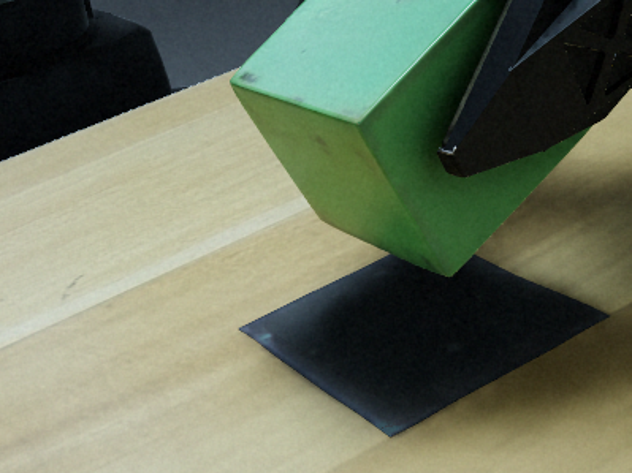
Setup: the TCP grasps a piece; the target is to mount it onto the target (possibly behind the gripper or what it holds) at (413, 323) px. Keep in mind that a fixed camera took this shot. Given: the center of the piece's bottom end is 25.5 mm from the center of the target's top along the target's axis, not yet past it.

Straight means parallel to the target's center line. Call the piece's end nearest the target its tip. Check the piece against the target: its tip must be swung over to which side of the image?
Left
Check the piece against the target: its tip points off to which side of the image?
Right
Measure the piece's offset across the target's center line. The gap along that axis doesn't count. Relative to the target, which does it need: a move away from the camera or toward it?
toward
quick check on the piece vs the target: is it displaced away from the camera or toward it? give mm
away from the camera, 12.3 mm
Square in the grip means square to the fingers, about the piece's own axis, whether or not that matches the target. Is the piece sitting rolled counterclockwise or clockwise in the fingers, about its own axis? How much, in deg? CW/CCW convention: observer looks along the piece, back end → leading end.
3° clockwise
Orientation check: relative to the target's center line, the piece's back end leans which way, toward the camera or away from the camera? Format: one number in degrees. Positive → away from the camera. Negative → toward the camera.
-15
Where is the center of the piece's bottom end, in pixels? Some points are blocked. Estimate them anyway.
(449, 177)
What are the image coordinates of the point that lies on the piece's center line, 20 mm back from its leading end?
(407, 102)
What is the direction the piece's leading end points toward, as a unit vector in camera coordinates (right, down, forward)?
[0.56, 0.58, 0.60]
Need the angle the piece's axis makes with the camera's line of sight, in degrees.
52
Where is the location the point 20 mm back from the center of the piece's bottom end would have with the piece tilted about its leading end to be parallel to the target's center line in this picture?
(447, 78)
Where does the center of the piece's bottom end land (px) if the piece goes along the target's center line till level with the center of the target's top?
(451, 289)
